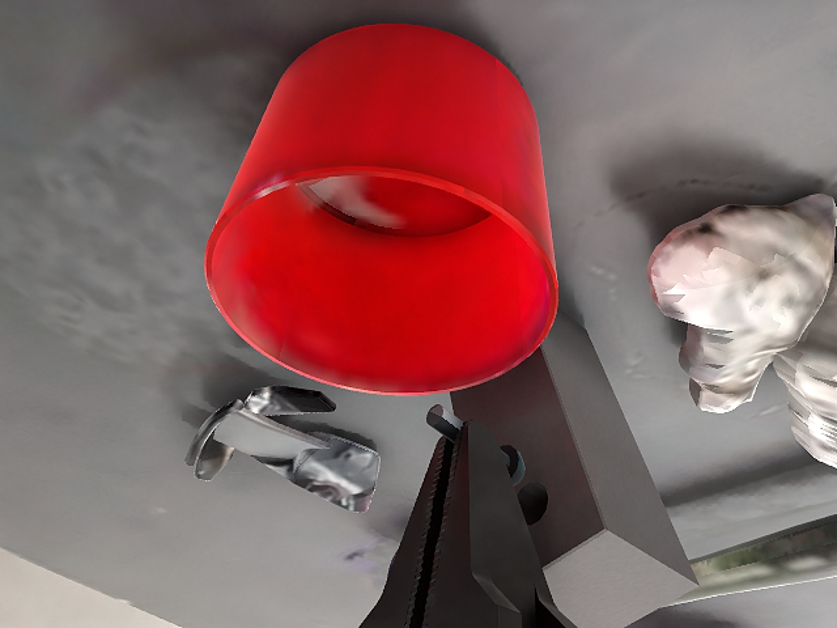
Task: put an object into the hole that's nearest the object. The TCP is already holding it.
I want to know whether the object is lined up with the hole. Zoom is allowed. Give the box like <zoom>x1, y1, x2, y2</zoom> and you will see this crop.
<zoom>350, 360, 590, 600</zoom>
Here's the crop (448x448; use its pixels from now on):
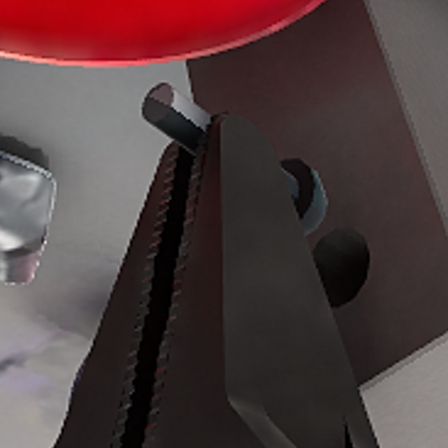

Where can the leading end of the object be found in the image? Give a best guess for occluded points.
(308, 212)

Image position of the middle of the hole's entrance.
(337, 267)

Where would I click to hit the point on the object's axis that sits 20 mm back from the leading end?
(168, 109)

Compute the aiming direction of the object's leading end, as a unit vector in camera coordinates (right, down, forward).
[0.68, 0.56, 0.48]

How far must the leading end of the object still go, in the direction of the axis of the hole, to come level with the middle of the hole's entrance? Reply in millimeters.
6.8 mm

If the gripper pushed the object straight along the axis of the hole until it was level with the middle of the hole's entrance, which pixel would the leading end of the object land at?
(353, 239)

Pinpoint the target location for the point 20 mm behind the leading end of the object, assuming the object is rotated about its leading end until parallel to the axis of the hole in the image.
(159, 122)

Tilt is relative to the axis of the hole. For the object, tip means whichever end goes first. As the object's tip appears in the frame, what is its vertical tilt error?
Tip tilted down

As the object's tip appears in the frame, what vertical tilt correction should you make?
Tip tilted up

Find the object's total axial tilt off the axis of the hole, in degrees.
4°
